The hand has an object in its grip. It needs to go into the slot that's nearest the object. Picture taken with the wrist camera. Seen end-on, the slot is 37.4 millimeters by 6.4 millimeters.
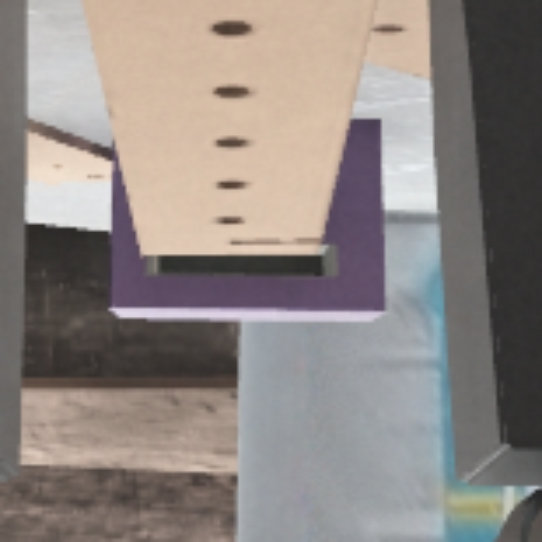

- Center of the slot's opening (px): x=241, y=259
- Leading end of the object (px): x=229, y=246
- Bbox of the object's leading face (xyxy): [141, 238, 318, 255]
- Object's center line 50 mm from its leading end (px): x=229, y=177
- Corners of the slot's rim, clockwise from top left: x=153, y=242, x=329, y=244, x=330, y=276, x=153, y=273
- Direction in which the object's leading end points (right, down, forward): [0.03, 0.44, 0.90]
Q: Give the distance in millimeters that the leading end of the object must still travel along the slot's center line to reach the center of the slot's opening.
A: Unclear when looking along the axis: probably 14 to 49 mm. A side view would settle it.
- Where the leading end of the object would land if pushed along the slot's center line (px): x=229, y=261
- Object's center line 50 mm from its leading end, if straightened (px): x=230, y=217
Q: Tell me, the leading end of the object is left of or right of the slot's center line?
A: Left
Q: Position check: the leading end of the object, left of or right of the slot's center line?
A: Left
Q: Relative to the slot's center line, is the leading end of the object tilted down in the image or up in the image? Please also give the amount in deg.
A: Down, 7°
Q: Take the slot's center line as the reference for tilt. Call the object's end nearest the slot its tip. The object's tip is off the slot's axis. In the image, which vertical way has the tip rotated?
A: Down
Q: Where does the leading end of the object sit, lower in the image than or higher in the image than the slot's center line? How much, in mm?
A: Lower, 0.4 mm
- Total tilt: 7°
